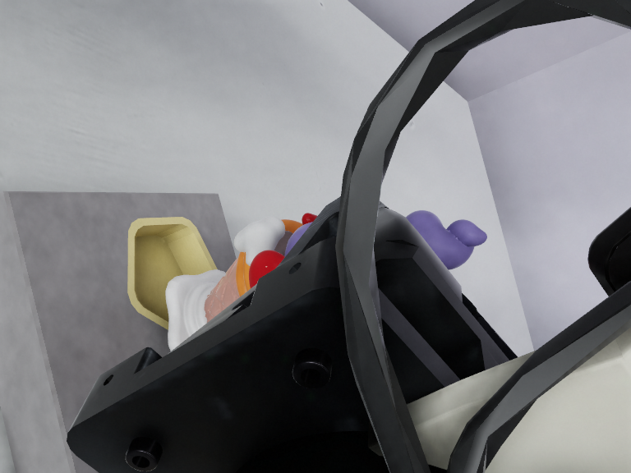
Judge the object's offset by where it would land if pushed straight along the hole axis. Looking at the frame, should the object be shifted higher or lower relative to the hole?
Higher
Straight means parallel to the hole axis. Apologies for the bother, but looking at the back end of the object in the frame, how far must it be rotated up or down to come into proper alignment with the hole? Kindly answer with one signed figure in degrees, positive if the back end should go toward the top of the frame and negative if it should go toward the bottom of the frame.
-5.5°
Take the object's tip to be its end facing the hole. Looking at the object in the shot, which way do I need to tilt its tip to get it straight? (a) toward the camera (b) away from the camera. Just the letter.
a
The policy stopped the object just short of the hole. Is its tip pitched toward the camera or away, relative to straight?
Its tip is pitched away from the camera.
